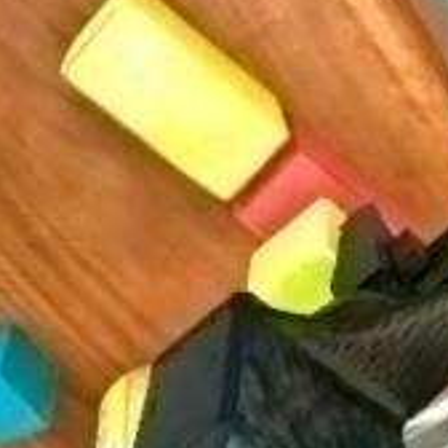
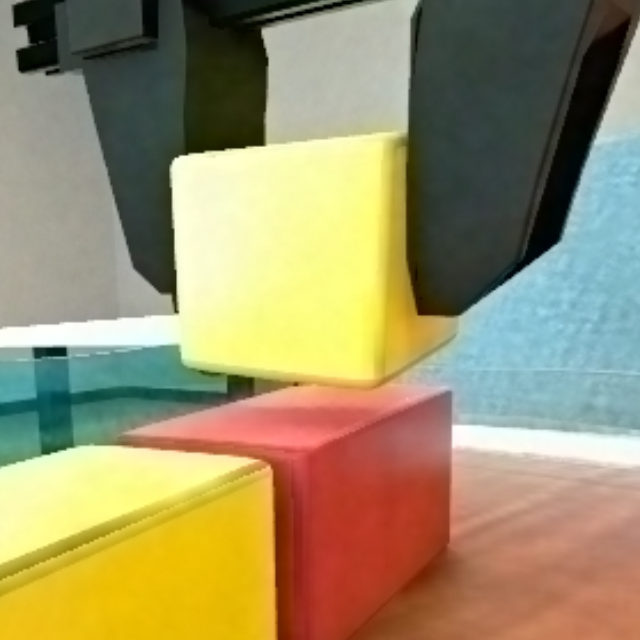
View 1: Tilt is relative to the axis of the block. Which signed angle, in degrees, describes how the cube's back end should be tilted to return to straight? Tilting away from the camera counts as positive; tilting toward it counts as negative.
+5.2°

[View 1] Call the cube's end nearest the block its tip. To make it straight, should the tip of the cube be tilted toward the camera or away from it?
The tip should be tilted 5.2° toward the camera.

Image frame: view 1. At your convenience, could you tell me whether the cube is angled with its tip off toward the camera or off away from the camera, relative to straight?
Away

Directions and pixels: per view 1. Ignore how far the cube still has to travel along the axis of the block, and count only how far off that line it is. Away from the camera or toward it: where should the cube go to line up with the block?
Away from it

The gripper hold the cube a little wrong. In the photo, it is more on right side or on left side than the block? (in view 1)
Left side

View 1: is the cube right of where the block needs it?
no

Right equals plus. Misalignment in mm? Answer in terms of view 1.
-7 mm

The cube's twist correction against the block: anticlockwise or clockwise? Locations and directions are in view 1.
The twist correction is anticlockwise.

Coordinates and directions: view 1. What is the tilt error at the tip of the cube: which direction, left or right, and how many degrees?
Right, 9.1°

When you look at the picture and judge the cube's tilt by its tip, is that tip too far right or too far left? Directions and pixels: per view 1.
The tip is too far right.

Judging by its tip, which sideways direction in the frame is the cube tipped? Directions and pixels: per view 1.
Right
